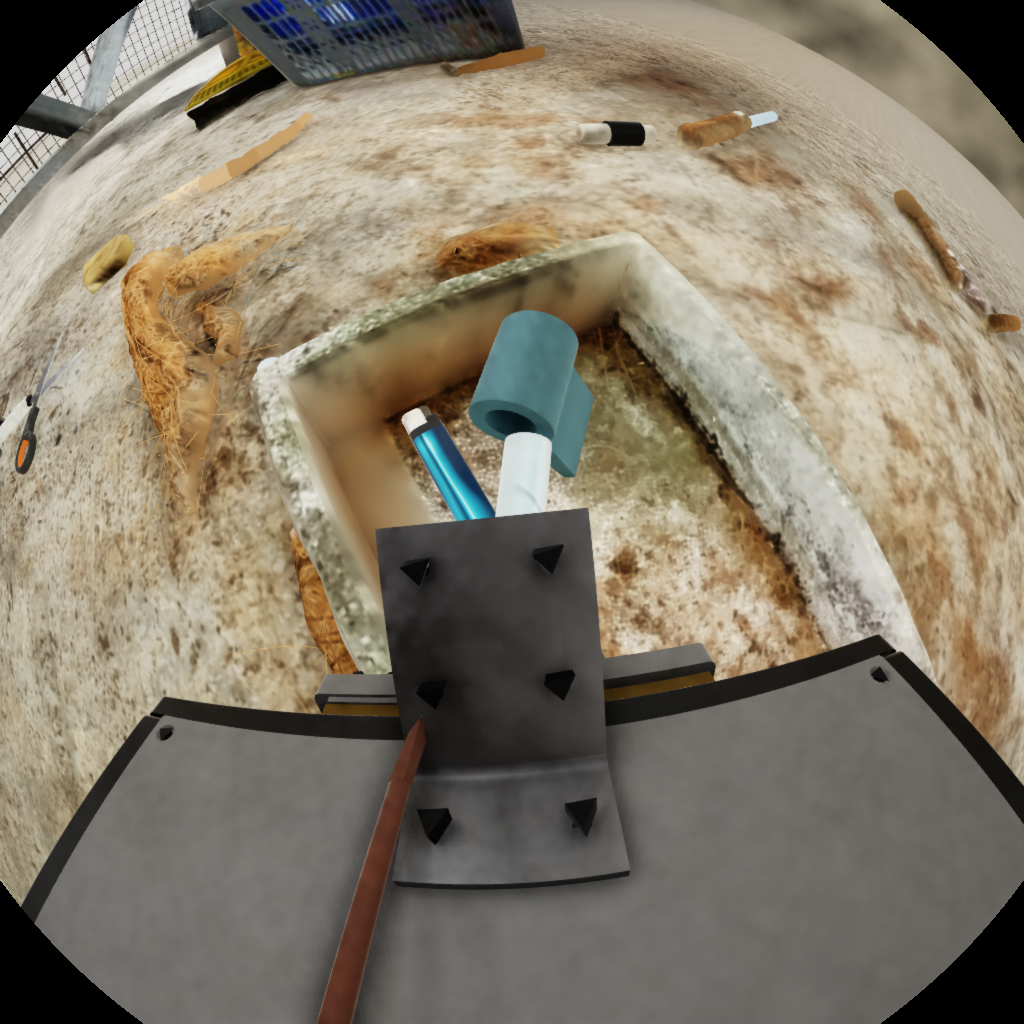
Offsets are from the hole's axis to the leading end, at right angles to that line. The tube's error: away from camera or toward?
Away from the camera.
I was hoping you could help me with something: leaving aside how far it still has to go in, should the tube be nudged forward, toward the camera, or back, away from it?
forward
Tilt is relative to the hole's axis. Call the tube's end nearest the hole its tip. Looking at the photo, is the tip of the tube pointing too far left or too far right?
It's pointing too far left.
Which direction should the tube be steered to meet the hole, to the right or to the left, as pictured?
It should be steered to the left.
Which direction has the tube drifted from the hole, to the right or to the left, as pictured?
It has drifted to the right.
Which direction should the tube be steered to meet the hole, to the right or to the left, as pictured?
It should be steered to the left.
